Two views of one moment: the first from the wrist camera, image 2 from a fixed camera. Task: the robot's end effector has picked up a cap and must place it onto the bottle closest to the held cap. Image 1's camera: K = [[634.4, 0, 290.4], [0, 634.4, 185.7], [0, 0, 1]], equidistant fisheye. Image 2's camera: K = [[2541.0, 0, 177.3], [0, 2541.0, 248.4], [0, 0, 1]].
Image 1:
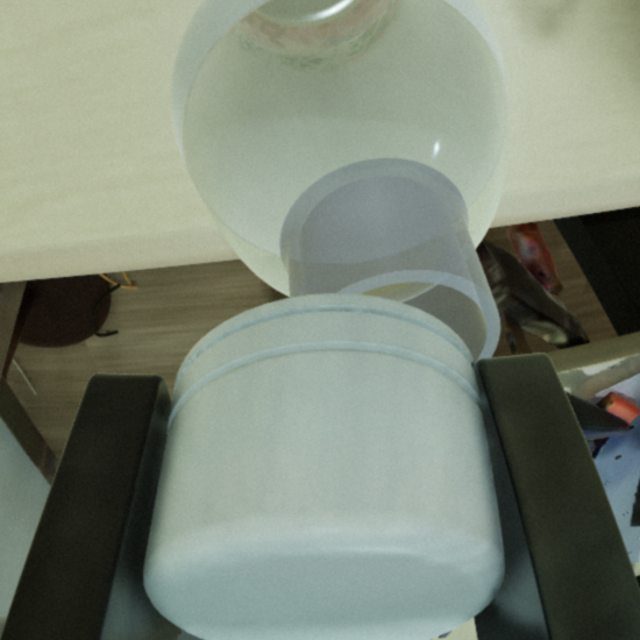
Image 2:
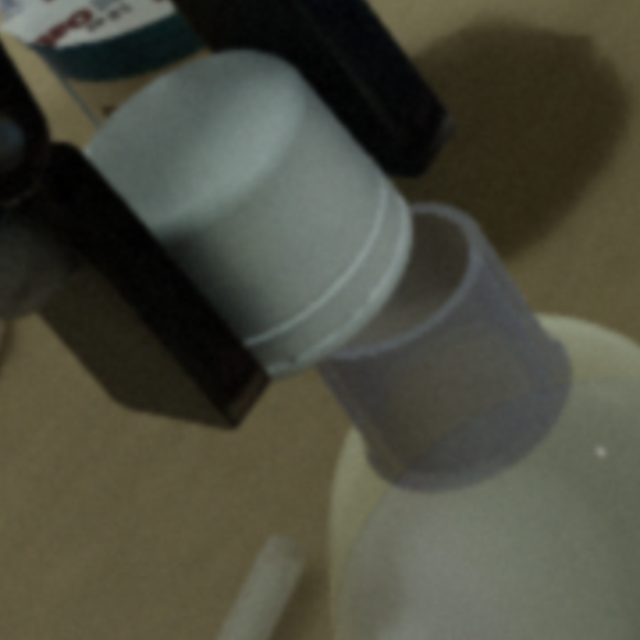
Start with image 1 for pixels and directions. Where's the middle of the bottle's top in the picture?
[397, 351]

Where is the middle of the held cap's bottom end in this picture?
[326, 402]

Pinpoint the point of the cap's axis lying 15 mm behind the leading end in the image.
[329, 528]

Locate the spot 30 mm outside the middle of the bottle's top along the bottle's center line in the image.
[446, 595]

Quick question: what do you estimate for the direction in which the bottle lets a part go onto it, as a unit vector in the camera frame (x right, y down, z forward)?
[-0.04, -0.55, 0.84]

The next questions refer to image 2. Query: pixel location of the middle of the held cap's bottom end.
[293, 282]

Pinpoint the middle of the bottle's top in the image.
[382, 279]

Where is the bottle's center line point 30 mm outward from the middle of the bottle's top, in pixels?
[267, 87]

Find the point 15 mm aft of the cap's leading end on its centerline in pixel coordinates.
[225, 192]

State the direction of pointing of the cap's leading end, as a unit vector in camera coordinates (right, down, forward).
[0.52, 0.66, 0.54]

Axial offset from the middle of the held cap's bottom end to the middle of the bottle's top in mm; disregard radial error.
8.2 mm

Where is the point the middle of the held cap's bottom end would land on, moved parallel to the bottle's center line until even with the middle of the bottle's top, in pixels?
[324, 331]

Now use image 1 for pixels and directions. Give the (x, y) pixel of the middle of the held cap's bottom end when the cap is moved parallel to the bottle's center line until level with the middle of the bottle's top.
[320, 345]

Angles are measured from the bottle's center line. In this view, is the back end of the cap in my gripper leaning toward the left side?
Yes

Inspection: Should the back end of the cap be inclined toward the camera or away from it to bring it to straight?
The back end should be inclined 3° away from the camera.

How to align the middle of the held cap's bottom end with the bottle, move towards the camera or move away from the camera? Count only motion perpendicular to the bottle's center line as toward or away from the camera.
Away

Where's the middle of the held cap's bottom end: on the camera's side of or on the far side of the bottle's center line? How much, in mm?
3.3 mm to the camera's side

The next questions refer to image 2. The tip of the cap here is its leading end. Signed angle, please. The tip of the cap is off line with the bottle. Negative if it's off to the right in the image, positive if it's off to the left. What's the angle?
-4°

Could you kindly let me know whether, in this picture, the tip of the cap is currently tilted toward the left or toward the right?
The tip is tilted toward the right.
